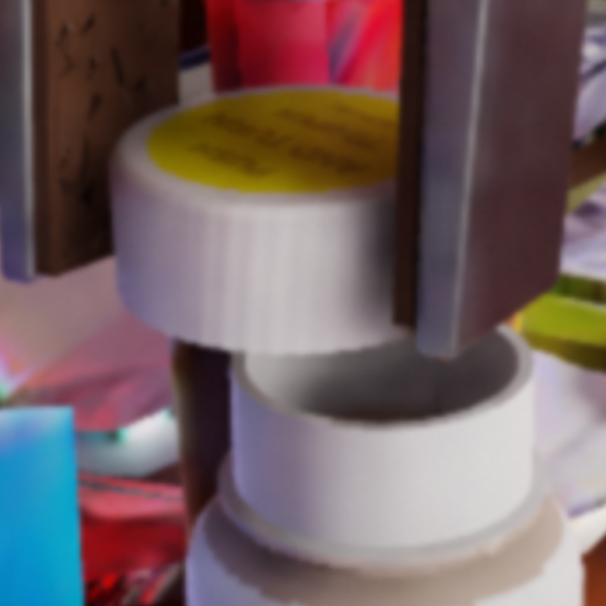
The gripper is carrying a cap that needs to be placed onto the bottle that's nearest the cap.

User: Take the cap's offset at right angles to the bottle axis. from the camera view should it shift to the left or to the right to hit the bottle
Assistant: to the right
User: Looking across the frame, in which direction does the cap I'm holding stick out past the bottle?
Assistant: To the left.
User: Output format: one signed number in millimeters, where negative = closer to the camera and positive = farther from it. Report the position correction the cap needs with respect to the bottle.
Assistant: -3.2
